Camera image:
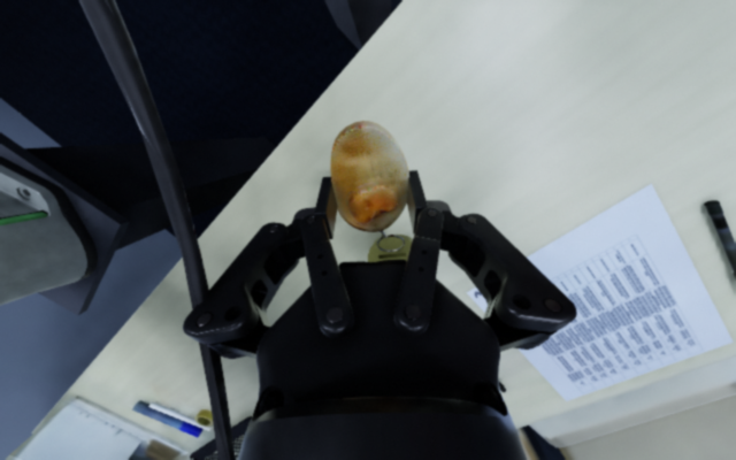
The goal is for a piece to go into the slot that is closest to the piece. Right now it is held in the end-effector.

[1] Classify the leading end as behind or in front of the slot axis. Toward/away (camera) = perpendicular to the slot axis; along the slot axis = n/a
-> in front
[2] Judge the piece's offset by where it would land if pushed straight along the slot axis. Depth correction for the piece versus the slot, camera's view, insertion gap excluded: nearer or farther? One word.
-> farther
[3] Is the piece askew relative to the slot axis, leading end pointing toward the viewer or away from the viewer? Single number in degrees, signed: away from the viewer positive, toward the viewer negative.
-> 0
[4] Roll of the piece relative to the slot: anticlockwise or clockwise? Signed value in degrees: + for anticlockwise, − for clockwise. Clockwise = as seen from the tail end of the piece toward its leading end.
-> 1
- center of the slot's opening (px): (392, 255)
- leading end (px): (391, 251)
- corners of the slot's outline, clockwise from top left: (378, 255), (406, 252), (406, 256), (378, 258)
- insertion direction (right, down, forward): [0.17, 0.61, 0.77]
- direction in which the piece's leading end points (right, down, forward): [0.15, 0.62, 0.77]
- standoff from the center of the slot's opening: 11 mm
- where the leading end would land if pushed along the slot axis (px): (392, 257)
